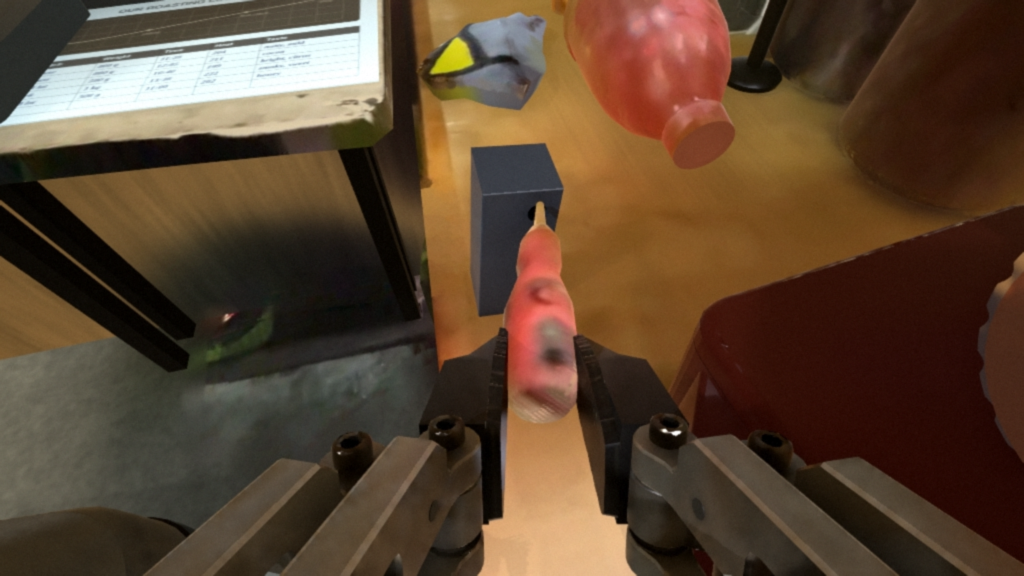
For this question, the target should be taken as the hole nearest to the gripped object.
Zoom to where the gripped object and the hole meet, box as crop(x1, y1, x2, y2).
crop(470, 160, 600, 290)
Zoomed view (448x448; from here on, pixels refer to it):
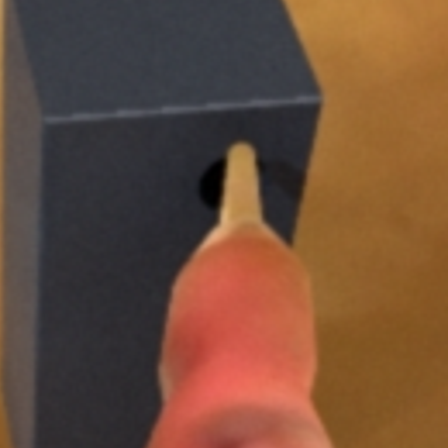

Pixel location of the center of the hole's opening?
[233, 184]

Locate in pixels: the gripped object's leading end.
[241, 155]

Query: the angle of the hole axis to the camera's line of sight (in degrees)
46.0°

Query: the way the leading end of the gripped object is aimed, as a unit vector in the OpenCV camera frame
[0.03, -0.71, 0.71]

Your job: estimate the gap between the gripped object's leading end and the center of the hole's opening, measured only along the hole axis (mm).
3.0 mm

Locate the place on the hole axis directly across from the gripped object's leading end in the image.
[239, 201]

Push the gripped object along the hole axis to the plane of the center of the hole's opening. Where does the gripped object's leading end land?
[235, 138]

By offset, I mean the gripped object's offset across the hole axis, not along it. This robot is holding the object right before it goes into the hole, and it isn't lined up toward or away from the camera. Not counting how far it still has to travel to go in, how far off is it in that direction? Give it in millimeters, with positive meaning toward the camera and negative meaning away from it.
+7.1 mm

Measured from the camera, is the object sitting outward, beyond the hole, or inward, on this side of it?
Inward

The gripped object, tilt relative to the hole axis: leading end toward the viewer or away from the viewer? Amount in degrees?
Away, 12.0°

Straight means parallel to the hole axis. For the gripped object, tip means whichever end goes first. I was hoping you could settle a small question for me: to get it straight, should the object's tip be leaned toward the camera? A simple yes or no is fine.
Yes
